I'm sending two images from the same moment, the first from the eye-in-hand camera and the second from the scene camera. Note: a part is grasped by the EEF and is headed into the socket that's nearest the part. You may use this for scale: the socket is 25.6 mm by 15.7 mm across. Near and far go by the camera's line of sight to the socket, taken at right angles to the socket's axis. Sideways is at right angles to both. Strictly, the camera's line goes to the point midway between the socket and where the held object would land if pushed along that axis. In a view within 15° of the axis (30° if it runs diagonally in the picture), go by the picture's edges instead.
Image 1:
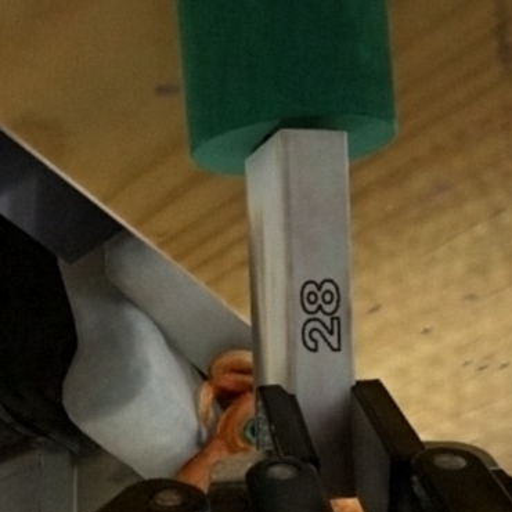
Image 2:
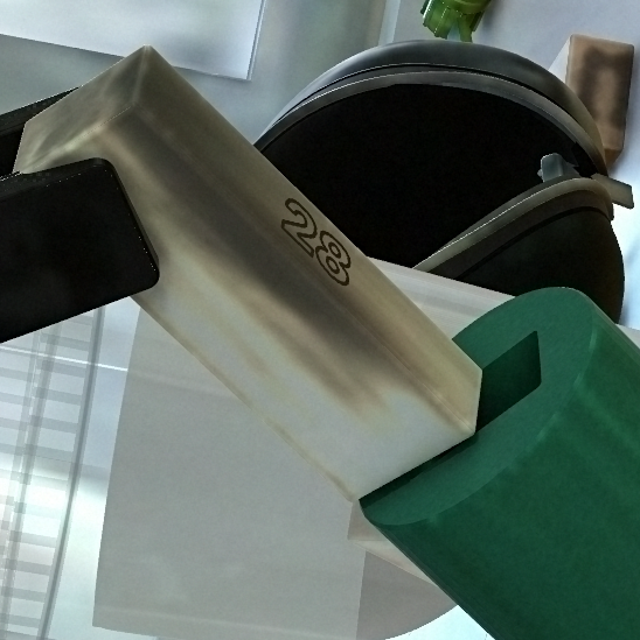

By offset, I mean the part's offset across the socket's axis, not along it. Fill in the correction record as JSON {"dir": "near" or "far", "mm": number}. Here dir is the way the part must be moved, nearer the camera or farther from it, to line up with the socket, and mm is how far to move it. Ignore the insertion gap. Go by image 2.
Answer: {"dir": "near", "mm": 2.0}
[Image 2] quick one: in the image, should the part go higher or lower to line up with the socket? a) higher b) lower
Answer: a
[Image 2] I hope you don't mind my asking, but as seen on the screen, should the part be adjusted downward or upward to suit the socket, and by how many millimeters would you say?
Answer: Upward, 9.4 mm
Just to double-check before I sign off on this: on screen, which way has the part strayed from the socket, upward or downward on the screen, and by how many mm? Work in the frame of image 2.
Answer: Downward, 9.4 mm
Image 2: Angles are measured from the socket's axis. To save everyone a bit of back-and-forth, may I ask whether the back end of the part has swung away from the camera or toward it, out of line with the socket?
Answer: Toward
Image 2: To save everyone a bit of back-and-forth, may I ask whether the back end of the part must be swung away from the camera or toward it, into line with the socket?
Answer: Away
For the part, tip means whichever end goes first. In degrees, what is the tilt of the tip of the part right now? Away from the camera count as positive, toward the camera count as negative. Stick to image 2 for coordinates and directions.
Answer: +3°
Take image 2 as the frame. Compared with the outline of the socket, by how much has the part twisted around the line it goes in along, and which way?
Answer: Clockwise, 11°.
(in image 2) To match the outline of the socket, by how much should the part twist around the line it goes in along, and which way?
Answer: Anticlockwise, 11°.
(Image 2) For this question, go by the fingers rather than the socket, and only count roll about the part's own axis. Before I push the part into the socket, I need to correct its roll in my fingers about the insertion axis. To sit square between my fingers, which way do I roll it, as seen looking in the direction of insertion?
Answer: Counterclockwise
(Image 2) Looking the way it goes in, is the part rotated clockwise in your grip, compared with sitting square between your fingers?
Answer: Yes
